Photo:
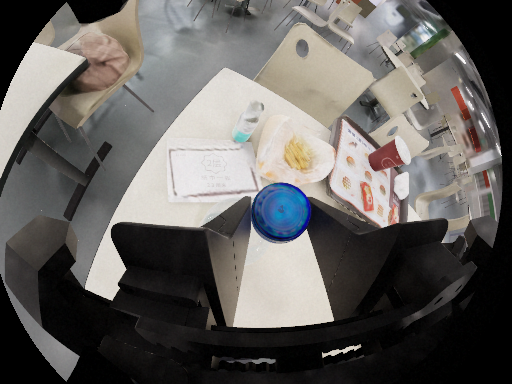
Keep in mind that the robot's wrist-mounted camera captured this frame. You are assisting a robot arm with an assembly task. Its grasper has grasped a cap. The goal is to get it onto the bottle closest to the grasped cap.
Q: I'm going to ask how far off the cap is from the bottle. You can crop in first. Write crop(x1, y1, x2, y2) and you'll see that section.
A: crop(230, 190, 350, 310)
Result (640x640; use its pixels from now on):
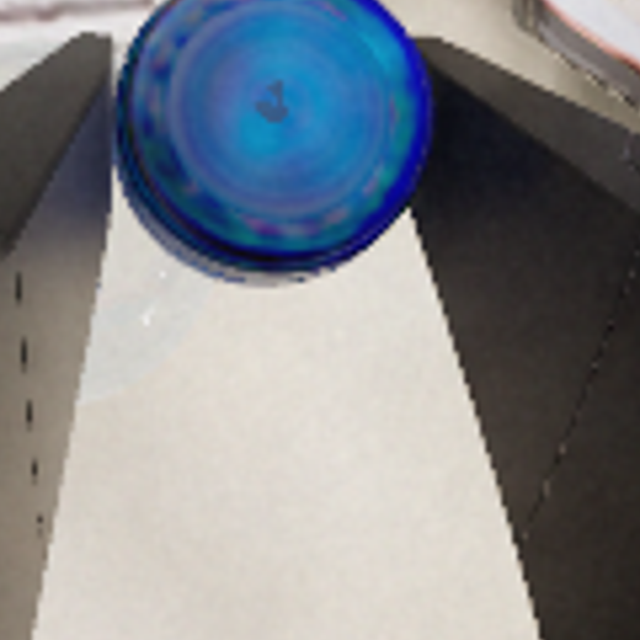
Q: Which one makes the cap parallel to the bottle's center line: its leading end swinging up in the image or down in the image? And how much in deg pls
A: 9.2° up
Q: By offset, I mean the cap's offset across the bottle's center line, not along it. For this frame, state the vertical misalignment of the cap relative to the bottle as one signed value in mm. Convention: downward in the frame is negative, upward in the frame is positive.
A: +6.0 mm
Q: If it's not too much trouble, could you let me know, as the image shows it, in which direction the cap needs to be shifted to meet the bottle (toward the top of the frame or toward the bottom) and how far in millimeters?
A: Toward the bottom of the frame, 6.0 mm
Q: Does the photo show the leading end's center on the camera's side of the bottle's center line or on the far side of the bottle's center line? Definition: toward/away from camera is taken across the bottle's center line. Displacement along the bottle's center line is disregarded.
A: Far side
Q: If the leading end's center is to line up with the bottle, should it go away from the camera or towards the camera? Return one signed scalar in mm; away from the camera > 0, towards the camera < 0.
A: -6.1
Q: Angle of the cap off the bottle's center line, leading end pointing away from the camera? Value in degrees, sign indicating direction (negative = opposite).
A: +18.3
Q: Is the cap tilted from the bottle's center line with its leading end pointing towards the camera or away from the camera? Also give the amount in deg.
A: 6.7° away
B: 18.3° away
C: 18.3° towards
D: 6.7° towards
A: B
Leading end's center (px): (260, 140)
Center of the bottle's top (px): (118, 211)
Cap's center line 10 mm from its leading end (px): (272, 119)
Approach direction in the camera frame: [-0.34, 0.22, 0.91]
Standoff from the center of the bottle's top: 33.0 mm
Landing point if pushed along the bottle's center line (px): (153, 163)
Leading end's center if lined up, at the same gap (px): (218, 203)
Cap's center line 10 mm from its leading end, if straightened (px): (304, 131)
